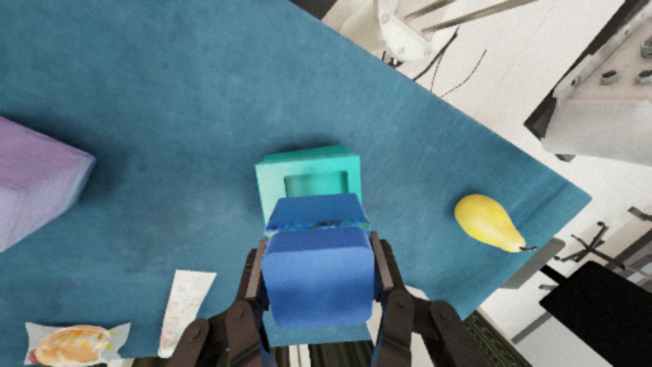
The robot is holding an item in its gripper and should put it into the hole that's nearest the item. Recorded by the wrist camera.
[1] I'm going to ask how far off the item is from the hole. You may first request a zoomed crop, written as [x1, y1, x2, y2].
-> [240, 140, 430, 330]
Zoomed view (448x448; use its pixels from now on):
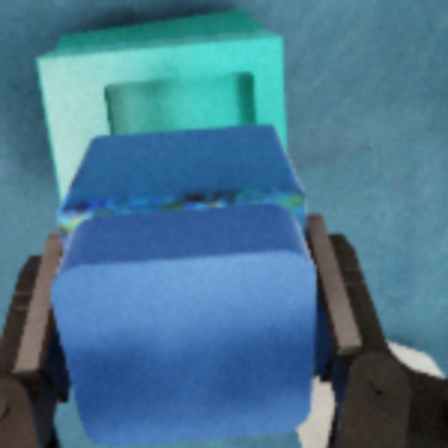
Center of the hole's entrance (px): (185,149)
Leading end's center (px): (189,209)
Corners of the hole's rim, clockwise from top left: (103,84), (253,70), (261,208), (121,222)
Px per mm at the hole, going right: 2.2
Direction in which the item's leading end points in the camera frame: [-0.04, -0.37, 0.93]
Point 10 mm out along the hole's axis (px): (185,156)
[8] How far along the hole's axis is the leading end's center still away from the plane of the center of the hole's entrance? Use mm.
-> Can't tell exactly at this size: probably 26 to 47 mm. A closer look would help.
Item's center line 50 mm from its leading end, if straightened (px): (192,298)
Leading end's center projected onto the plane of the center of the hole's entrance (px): (187,168)
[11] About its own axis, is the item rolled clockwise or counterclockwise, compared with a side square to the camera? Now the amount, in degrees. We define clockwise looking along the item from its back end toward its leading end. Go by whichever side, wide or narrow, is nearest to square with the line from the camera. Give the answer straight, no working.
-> Counterclockwise, 4°
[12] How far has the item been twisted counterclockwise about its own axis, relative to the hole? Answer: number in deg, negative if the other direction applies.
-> -1
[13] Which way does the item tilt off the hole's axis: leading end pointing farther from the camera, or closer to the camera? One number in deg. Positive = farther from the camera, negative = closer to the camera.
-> -8
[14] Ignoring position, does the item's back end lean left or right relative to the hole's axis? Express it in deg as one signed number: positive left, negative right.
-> 1
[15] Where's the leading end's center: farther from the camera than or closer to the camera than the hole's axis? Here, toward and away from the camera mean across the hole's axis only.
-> Farther
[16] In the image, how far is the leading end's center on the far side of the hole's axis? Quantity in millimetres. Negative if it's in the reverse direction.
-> 9
